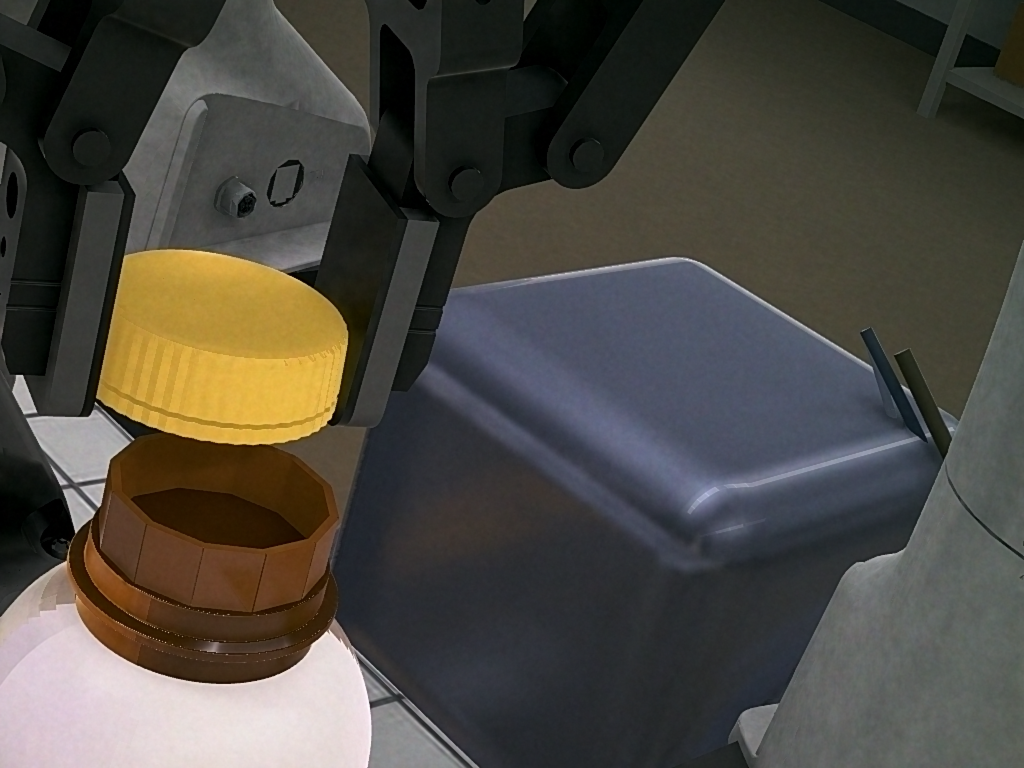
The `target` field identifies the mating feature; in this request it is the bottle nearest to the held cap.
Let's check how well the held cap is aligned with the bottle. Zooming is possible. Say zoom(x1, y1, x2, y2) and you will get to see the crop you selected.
zoom(0, 90, 530, 620)
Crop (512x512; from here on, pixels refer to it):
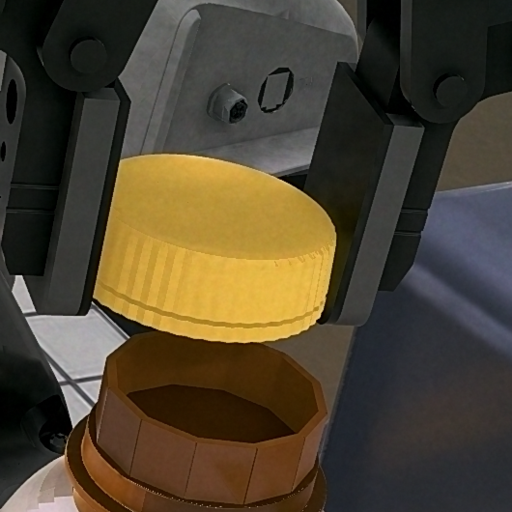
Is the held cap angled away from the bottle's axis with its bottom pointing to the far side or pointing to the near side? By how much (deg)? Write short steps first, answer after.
If it were straight, the held cap would be seen about 63° from end-on
It's seen about 65° from end-on
Its top leans 65 - 63 = 2° to the far side, so its bottom points to the near side
Answer: 2° to the near side
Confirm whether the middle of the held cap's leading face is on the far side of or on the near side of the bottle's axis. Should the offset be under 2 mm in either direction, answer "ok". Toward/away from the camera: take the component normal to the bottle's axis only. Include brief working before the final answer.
Bottom at (198, 282), bottle at (217, 384)
Gap along the axis ≈ 8.8 mm
Pushed straight on, it lands at (187, 330)
Its miss has a component of 46.6 px to the far side
Scale that way ≈ 3.19 px/mm
Offset = 46.6 / 3.19 = 14.6 mm
Answer: Far side
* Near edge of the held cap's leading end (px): (184, 337)
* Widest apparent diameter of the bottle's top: 225 px
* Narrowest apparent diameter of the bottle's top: 112 px
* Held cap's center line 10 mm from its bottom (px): (210, 224)
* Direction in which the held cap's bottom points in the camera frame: [-0.25, 0.89, 0.39]
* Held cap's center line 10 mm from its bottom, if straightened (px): (210, 225)
